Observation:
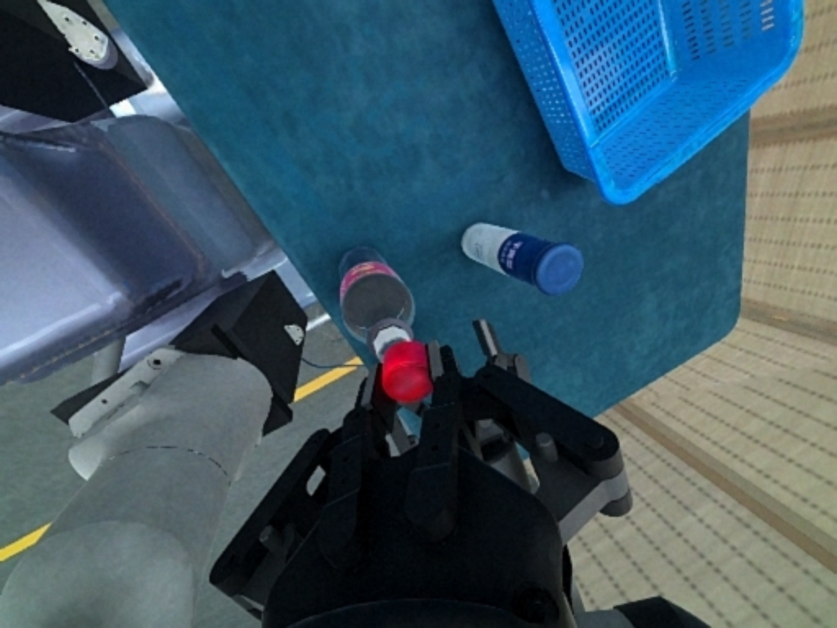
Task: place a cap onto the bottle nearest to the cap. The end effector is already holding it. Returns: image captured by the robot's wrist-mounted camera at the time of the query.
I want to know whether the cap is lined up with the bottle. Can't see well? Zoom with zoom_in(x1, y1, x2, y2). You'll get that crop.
zoom_in(340, 280, 510, 450)
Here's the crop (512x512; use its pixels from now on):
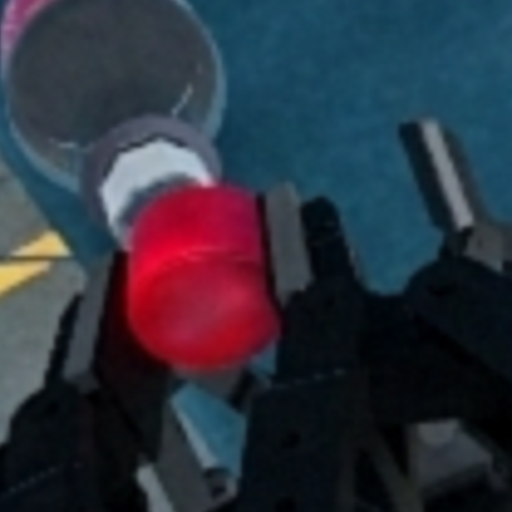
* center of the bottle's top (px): [168, 223]
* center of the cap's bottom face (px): [205, 245]
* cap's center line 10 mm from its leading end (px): [207, 280]
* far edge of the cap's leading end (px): [228, 299]
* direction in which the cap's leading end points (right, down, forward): [-0.07, -0.51, 0.86]
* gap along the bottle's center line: 13.8 mm
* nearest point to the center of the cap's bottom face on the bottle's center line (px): [182, 258]
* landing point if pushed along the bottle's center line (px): [190, 212]

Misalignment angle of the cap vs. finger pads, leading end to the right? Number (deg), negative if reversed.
1

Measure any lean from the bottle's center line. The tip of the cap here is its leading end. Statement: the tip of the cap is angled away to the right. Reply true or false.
true

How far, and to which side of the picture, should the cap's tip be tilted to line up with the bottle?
13° to the left
